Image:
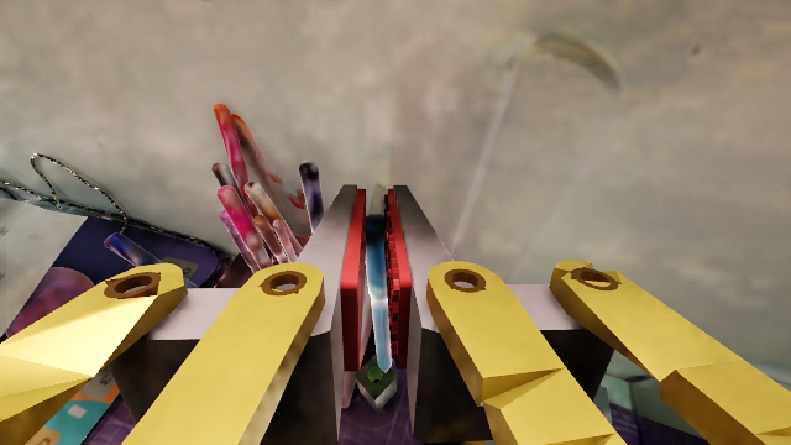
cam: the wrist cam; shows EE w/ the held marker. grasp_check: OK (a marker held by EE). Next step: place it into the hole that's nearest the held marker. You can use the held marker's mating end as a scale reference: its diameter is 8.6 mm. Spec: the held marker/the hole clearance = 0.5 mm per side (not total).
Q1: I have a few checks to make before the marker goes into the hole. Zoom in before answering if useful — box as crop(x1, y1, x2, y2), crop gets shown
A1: crop(320, 300, 450, 430)
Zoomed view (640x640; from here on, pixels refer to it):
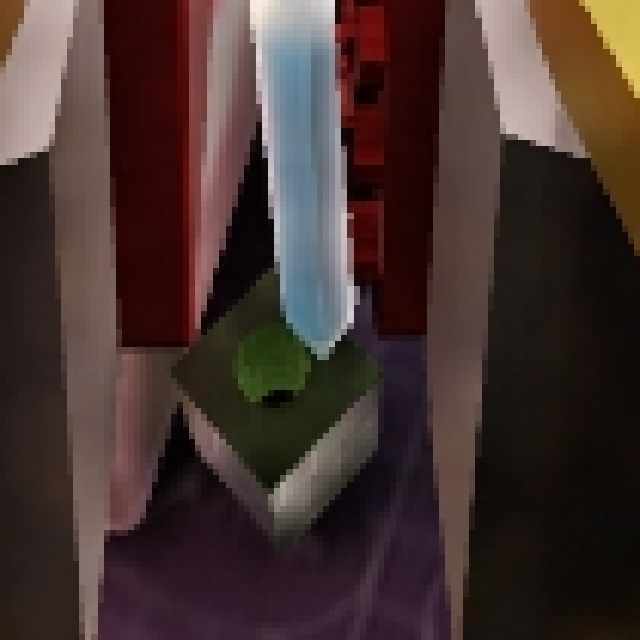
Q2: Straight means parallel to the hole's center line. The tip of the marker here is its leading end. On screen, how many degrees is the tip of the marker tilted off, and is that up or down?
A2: 8°, down
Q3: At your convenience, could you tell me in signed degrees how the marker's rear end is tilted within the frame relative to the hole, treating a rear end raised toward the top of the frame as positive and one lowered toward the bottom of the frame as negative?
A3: +8°
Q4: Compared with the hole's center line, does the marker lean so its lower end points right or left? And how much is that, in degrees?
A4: Right, 1°
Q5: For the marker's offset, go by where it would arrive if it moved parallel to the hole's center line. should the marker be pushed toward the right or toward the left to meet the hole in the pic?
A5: toward the left
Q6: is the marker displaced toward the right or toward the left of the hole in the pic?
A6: toward the right
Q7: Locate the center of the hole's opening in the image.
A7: (271, 364)
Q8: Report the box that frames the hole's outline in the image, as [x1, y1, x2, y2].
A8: [234, 324, 308, 405]
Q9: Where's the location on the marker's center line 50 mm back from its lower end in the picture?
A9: (310, 162)
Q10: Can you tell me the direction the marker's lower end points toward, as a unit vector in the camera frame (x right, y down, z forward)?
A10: [0.00, 0.73, 0.68]
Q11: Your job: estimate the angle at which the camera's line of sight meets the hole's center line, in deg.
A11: 13°
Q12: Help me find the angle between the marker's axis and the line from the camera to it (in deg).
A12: 21°
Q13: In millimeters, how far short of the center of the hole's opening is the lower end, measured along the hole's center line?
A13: Hard to tell when looking along the axis: about 0 to 14 mm. A side view would settle it.
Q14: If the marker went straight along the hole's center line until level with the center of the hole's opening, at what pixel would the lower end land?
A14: (322, 360)
